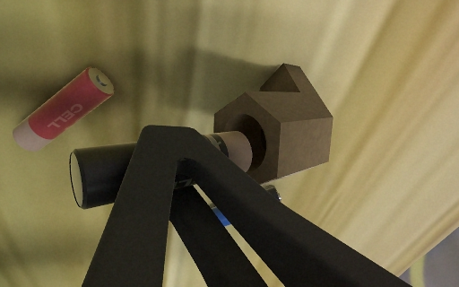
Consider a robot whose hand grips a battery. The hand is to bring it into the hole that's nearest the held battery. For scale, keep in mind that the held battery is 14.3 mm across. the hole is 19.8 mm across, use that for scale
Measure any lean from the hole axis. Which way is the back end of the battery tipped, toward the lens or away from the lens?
Away from the lens

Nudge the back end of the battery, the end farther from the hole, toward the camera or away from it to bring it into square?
Toward the camera

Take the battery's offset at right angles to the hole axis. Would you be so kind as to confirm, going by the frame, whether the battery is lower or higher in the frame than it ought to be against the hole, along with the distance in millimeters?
Lower, 3 mm

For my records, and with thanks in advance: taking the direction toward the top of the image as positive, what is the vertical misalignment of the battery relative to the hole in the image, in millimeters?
-3 mm

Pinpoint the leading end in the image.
x=241, y=151

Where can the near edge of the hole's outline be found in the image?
x=265, y=138

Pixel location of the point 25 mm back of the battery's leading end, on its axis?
x=174, y=163

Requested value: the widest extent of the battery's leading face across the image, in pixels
41 px

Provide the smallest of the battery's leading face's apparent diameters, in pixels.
26 px

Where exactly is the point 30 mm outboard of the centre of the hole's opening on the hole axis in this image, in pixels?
x=167, y=155

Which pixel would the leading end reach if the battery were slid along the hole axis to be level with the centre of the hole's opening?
x=243, y=151

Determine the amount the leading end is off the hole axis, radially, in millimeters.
3 mm
